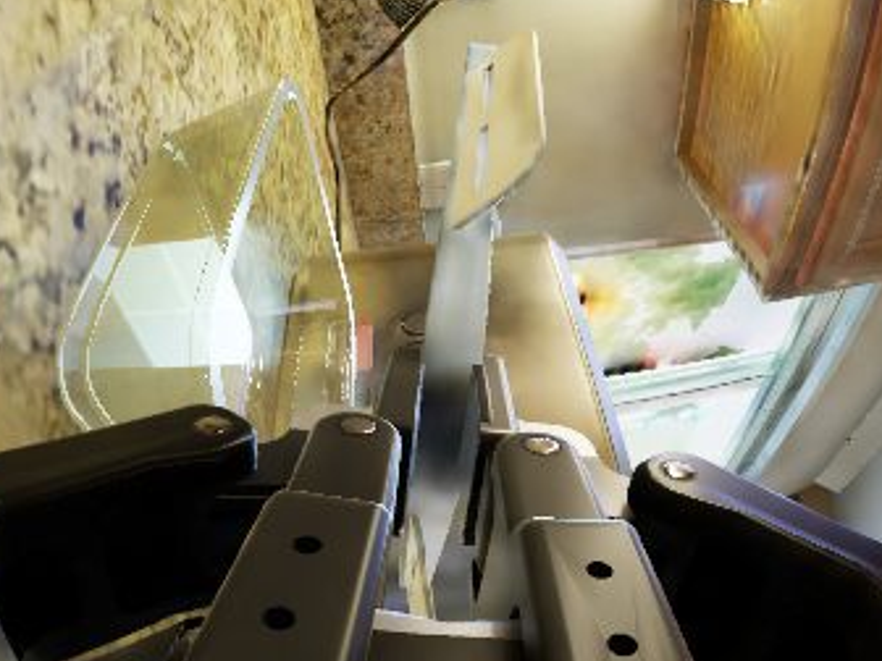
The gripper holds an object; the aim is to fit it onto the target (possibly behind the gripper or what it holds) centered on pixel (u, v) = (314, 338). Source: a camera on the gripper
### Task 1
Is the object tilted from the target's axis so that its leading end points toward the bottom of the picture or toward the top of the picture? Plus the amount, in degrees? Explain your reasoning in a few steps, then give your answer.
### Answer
Leading end at (434,325)
20 mm back along its center line: (486,332)
If it were straight, that would be at (486,320)
The difference has a component of 12.0 px toward the bottom of the picture
At about 2.61 px/mm, that's 12.0 / 2.61 = 4.6 mm
Its back end leans asin(4.6 / 20) = 13° that way, so its leading end points toward the top of the picture
Answer: 13° up
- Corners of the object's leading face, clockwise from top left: (472,17), (442,297), (397,597), (408,424)
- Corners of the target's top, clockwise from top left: (293,52), (356,320), (352,603), (184,393)
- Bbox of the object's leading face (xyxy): [397, 17, 472, 597]
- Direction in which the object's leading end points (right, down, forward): [-0.99, -0.12, 0.05]
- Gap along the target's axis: 46.8 mm
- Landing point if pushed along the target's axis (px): (314,336)
